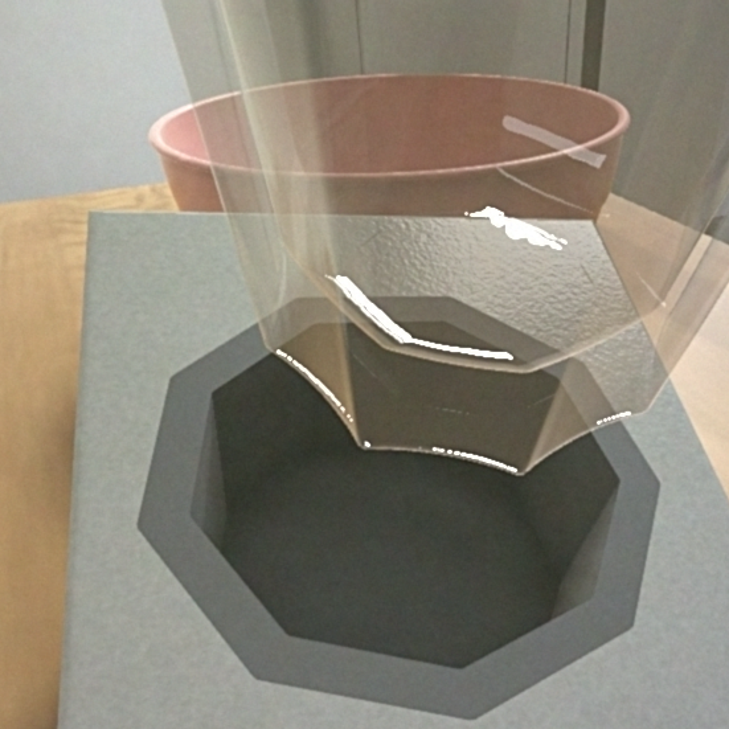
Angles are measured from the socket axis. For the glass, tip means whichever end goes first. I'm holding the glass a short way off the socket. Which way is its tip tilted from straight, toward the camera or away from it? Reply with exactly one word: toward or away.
away
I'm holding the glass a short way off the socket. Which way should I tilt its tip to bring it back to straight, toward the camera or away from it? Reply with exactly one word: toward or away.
toward
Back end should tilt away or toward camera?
away
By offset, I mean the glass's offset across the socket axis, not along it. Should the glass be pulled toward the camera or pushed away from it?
pulled
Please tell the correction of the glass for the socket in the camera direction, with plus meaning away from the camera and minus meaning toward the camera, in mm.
-21 mm
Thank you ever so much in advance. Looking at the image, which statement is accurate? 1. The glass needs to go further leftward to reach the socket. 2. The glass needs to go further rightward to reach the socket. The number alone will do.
1
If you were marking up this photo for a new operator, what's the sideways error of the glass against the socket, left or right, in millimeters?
Right, 3 mm
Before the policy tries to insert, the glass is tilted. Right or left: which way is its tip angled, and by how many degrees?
Right, 4 degrees
